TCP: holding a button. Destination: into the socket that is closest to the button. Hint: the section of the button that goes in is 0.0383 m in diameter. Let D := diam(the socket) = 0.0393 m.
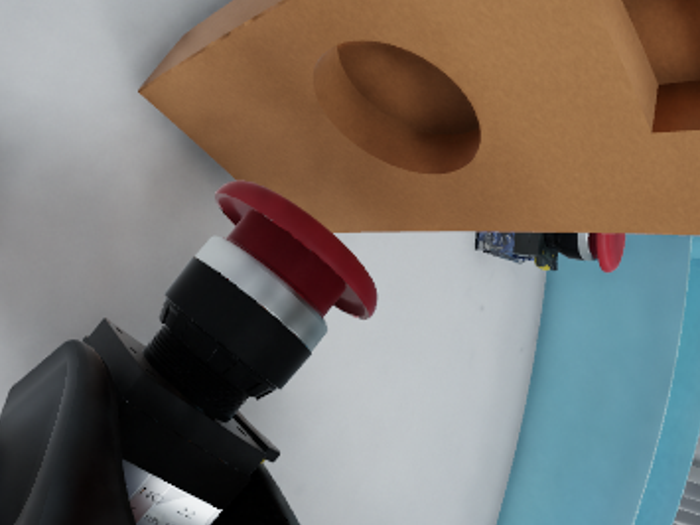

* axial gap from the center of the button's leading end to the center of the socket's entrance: 34 mm
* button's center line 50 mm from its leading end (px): (145, 434)
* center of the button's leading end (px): (309, 234)
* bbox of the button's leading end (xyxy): [239, 174, 381, 292]
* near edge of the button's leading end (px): (317, 212)
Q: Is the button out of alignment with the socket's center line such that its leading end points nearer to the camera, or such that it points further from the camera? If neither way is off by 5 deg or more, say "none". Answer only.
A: nearer
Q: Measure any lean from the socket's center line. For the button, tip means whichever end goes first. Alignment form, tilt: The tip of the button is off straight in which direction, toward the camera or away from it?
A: The tip is off straight by 10° toward the camera.
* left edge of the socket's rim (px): (314, 68)
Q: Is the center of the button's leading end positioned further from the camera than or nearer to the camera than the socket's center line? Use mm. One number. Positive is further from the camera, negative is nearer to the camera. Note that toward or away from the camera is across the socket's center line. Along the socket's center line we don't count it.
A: 2
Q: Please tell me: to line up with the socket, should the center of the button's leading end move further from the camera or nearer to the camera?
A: nearer
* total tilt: 13 deg
